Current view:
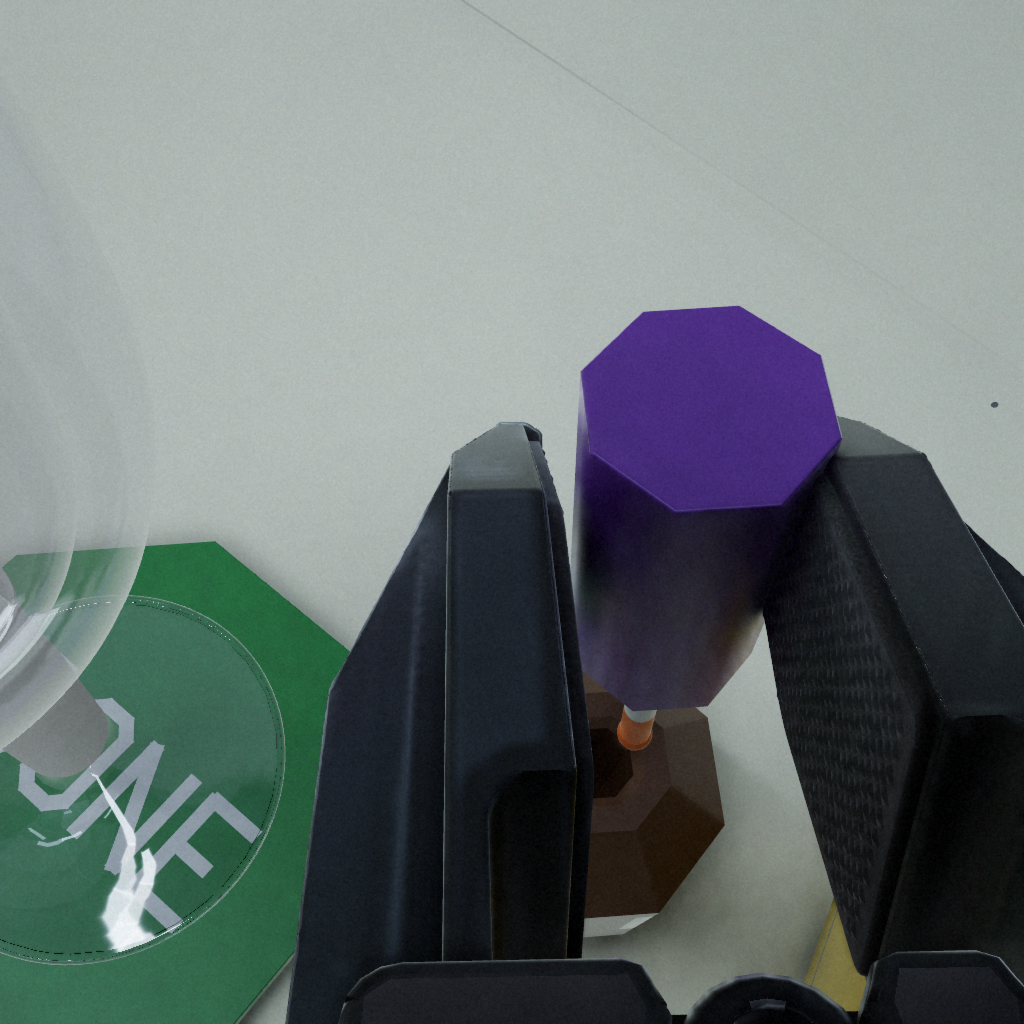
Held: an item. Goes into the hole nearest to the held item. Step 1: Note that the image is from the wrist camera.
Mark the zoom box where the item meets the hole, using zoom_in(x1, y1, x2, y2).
zoom_in(510, 660, 760, 910)
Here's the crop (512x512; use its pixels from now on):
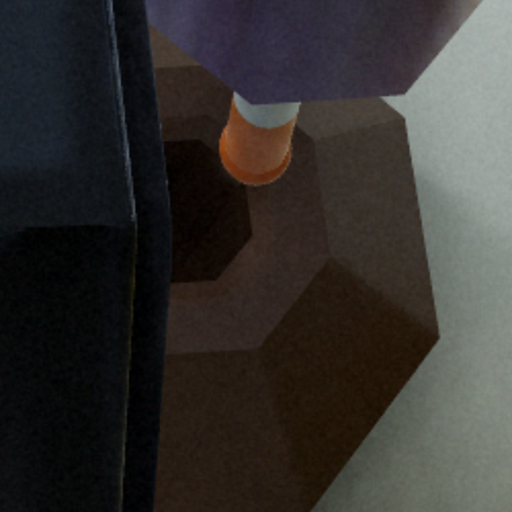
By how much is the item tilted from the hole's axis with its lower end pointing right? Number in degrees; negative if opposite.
6
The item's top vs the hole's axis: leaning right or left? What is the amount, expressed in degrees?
6° left
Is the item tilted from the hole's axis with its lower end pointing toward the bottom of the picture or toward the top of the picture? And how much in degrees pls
3° down
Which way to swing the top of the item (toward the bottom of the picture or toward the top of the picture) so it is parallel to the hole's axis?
Down
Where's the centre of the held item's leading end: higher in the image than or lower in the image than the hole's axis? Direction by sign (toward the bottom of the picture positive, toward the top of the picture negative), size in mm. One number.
4.0
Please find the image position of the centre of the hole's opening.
x=181, y=206
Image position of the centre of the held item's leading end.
x=252, y=160
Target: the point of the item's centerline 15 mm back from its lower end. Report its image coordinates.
x=271, y=78
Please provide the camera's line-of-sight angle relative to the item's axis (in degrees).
19
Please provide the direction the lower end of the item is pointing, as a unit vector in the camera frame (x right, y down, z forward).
[0.02, 0.50, 0.87]
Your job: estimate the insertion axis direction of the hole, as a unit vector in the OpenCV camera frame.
[-0.08, 0.44, 0.89]
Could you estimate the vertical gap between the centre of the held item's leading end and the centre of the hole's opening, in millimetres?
28.9
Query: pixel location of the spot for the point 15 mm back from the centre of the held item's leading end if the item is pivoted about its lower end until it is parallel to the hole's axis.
x=298, y=93
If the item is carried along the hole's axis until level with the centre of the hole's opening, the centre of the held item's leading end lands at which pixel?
x=184, y=258
